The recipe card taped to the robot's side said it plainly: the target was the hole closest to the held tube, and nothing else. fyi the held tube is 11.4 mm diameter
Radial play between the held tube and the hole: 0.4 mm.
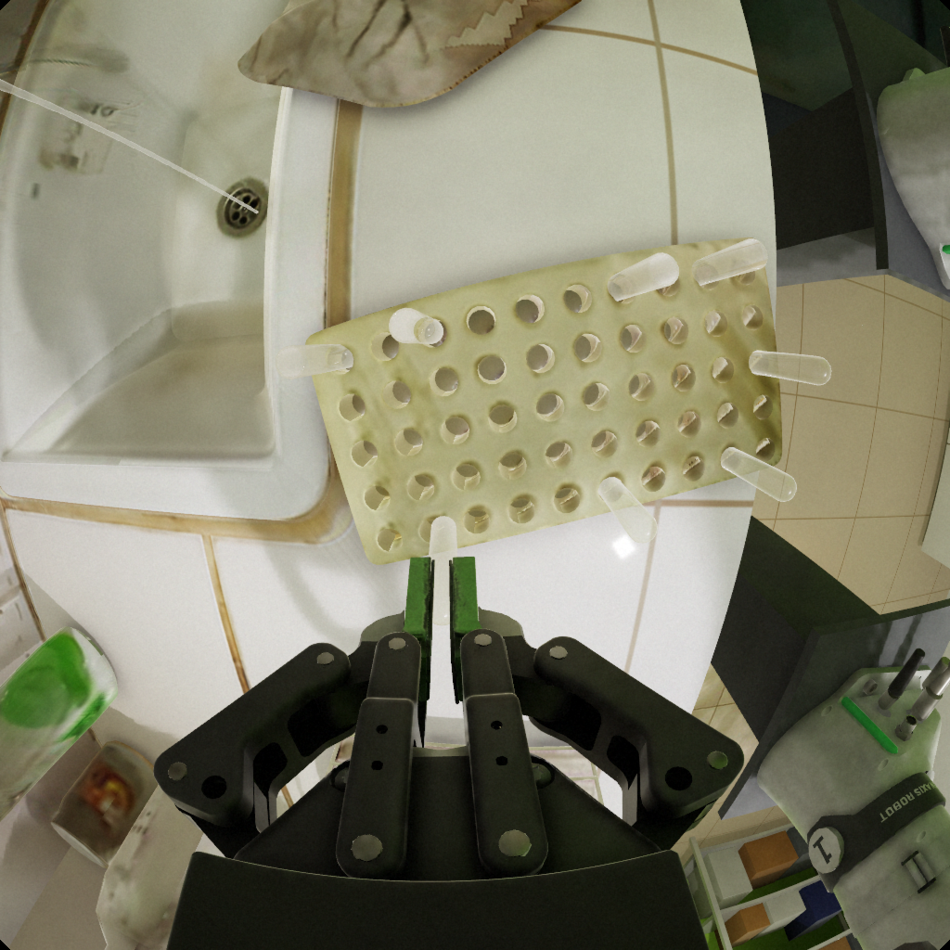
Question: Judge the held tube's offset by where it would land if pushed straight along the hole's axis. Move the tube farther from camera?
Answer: Yes
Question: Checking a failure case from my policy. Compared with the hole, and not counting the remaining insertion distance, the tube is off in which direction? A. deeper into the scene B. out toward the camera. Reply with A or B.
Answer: B
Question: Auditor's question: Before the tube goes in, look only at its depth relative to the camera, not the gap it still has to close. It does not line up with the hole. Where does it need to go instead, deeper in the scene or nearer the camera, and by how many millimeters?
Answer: Deeper in the scene, 4.8 mm
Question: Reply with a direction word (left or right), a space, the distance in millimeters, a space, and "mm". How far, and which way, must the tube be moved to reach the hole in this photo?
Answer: left 4.6 mm
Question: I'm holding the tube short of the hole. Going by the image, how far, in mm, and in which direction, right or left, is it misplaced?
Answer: 4.6 mm, right
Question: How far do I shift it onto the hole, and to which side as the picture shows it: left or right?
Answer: 4.6 mm to the left
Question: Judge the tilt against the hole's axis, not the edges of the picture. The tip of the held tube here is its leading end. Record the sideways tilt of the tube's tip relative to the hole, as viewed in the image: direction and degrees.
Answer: Left, 4°
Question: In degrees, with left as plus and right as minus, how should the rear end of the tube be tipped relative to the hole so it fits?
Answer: +4°
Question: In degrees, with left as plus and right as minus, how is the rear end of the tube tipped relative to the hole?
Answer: -4°
